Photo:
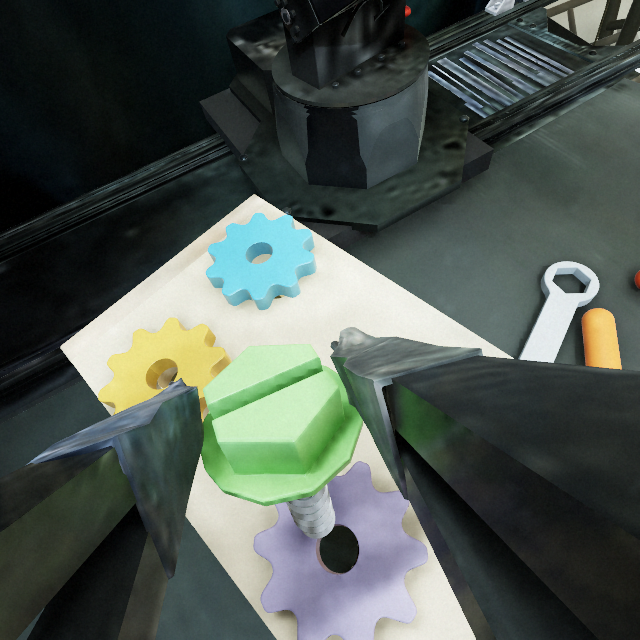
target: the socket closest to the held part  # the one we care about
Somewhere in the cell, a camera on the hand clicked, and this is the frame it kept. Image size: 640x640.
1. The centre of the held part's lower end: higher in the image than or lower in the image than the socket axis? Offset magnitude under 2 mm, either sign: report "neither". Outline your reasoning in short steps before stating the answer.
Leading end at [317, 519], socket at [337, 548]
Gap along the axis ≈ 12.8 mm
Pushed straight in, it lands at [322, 521]
Its miss has a component of 26.9 px toward the top of the picture
Scale that way ≈ 3.64 px/mm
Offset = 26.9 / 3.64 = 7.4 mm
Answer: higher
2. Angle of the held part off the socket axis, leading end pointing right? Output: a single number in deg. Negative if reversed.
1
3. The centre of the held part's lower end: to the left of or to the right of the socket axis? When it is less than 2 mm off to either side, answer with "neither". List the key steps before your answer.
Leading end at [317, 519], socket at [337, 548]
Gap along the axis ≈ 12.8 mm
Pushed straight in, it lands at [322, 521]
Its miss has a component of 14.1 px left
Scale that way ≈ 3.17 px/mm
Offset = 14.1 / 3.17 = 4.4 mm
Answer: left
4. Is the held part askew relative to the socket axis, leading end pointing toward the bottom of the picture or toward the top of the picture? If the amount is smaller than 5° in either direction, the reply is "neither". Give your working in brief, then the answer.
Leading end at [317, 519]
50 mm back along its center line: [281, 416]
If it were straight, that would be at [278, 500]
The difference has a component of 86.4 px toward the top of the picture
At about 5.32 px/mm, that's 86.4 / 5.32 = 16.2 mm
Its tail end leans asin(16.2 / 50) = 19° that way, so its leading end points toward the bottom of the picture
Answer: down
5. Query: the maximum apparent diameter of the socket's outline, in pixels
51 px
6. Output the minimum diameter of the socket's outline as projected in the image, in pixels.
43 px
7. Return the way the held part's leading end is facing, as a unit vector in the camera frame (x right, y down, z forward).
[0.14, 0.75, 0.64]
